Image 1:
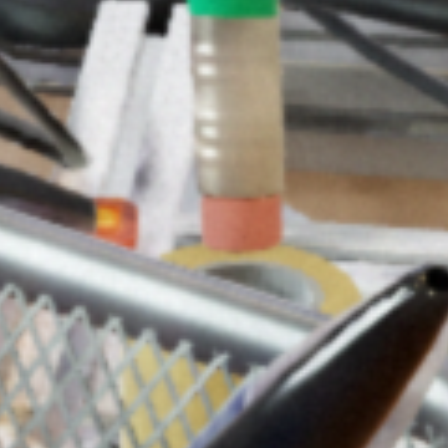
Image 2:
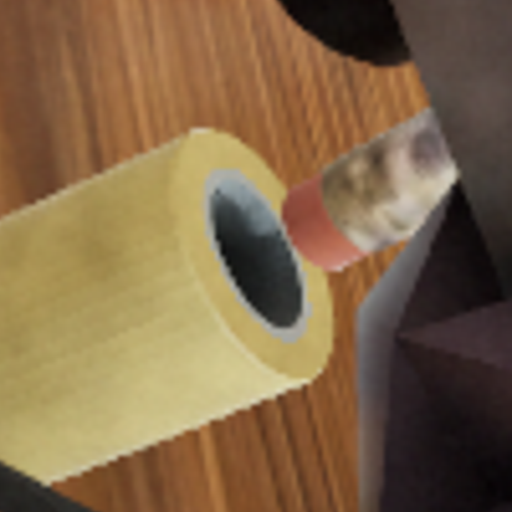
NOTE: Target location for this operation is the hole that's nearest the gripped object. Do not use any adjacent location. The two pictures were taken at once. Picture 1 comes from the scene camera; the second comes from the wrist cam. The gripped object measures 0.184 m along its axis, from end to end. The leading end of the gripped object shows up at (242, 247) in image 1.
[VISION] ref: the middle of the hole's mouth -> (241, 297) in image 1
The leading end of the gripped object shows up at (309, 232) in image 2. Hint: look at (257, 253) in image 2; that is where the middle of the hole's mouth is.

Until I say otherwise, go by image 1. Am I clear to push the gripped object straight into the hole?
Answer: Not yet. Tilt the gripped object's back end 3 deg right and 13 deg toward the camera, pivoting on its leading end. Then push it straight in.
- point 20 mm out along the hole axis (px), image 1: (245, 130)
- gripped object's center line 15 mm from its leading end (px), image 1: (238, 110)
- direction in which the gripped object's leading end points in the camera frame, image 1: [0.04, 0.95, 0.32]
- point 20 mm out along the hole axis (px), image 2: (430, 177)
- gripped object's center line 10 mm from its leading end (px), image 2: (382, 191)
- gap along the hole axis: 6.1 mm
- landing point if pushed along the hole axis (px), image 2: (258, 254)
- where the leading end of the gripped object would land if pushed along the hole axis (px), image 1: (241, 297)
